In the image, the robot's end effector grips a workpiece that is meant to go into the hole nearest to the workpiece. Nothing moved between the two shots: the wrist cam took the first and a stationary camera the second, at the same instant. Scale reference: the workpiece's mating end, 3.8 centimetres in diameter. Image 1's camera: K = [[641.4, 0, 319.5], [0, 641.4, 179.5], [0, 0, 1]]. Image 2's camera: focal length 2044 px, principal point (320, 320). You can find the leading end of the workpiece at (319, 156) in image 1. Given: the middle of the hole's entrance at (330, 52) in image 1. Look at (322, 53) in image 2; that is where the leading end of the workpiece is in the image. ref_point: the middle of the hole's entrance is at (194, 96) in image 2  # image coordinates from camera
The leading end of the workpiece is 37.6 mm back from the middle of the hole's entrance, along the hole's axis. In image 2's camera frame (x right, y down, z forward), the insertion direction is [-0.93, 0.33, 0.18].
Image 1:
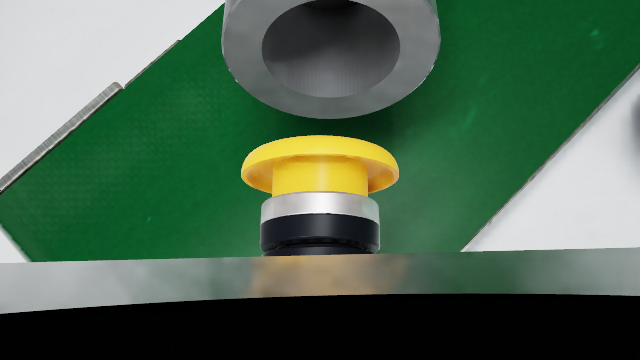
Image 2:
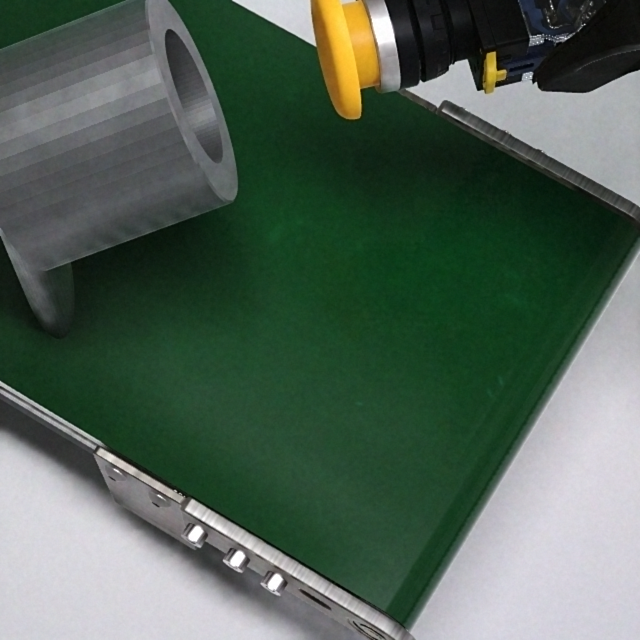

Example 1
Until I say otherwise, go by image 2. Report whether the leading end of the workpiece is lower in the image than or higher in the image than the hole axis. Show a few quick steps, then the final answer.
Leading end at (322, 53), hole at (194, 96)
Gap along the axis ≈ 37.6 mm
Pushed straight in, it lands at (193, 102)
Its miss has a component of 5.2 px toward the bottom of the picture
Scale that way ≈ 3.73 px/mm
Offset = 5.2 / 3.73 = 1.4 mm
Answer: Lower

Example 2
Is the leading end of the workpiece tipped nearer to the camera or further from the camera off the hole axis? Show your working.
If it were straight, the workpiece would be seen about 82° from end-on
It's seen about 96° from end-on
Its rear end leans 96 - 82 = 14° further from the camera, so its leading end points nearer to the camera
Answer: Nearer

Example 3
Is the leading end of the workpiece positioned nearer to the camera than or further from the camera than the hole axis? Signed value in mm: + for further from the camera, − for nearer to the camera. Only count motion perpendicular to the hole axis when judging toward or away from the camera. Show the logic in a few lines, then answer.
Image 2: leading end at (322, 53), hole at (194, 96)
Image 1: leading end at (319, 156), hole at (330, 52)
Let g be the gap along the axis, d the offset away from image 2's camera, and s the offset downward in image 2
s ≈ 1.4 mm
In image 2 it looks 36.0 mm out along the axis: 0.98 g + 0.2 d = 36.0
In image 1 it looks 24.8 mm out along the axis: 0.72 g + 0.62 d + 0.31 s = 24.8
Solving: g = 37.6 mm, d = -4.4 mm
Answer: -4.4

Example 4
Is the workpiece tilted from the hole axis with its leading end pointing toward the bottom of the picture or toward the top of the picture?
Up

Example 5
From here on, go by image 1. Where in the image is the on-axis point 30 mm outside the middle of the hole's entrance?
(332, 138)

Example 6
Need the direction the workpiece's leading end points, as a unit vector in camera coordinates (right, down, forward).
[0.00, -0.96, 0.30]

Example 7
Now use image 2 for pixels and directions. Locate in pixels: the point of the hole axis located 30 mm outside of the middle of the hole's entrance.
(296, 57)

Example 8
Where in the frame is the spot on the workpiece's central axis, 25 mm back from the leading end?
(413, 32)

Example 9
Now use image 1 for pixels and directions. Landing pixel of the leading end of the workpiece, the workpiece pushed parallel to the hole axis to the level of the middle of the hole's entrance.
(319, 44)
